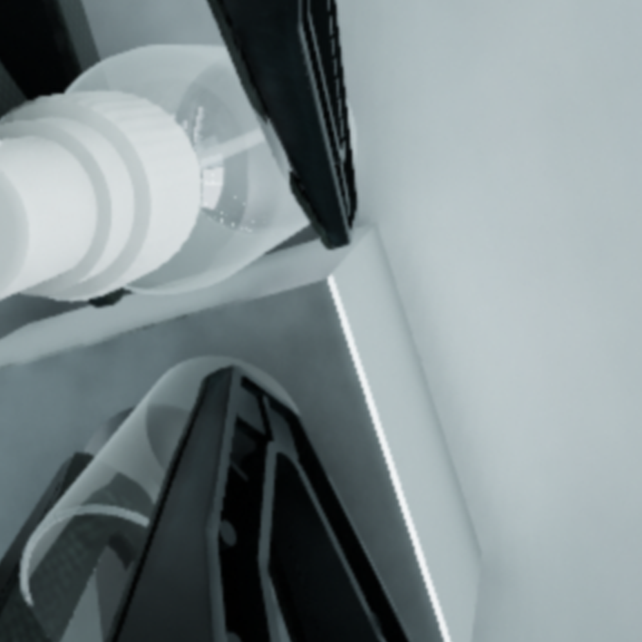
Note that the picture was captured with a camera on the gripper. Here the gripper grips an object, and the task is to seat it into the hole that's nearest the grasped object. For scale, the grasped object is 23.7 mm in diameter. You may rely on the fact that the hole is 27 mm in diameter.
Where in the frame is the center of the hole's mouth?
(163, 490)

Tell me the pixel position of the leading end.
(223, 433)

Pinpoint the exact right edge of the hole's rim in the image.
(250, 500)

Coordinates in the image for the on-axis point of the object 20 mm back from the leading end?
(176, 505)

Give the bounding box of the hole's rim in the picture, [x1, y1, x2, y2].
[79, 404, 249, 575]

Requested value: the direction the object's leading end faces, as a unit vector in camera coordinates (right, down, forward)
[0.30, -0.29, 0.91]

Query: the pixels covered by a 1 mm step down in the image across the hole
6.3

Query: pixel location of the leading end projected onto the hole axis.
(152, 503)

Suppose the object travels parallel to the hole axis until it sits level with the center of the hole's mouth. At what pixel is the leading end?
(232, 421)

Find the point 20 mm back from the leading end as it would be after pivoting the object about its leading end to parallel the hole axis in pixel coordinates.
(181, 486)

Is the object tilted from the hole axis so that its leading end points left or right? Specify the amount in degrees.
right, 2°

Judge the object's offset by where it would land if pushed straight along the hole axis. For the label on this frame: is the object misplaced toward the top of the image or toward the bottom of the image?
Top

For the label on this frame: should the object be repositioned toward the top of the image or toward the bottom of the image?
Bottom

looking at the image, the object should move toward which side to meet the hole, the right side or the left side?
the left side

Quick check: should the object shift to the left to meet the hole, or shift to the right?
It should shift to the left.

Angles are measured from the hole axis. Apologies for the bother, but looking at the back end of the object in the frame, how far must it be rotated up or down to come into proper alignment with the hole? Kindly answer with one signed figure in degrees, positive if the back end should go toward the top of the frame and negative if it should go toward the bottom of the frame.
+8°

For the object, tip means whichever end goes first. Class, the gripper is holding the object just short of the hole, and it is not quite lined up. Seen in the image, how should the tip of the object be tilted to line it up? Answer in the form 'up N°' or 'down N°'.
down 8°
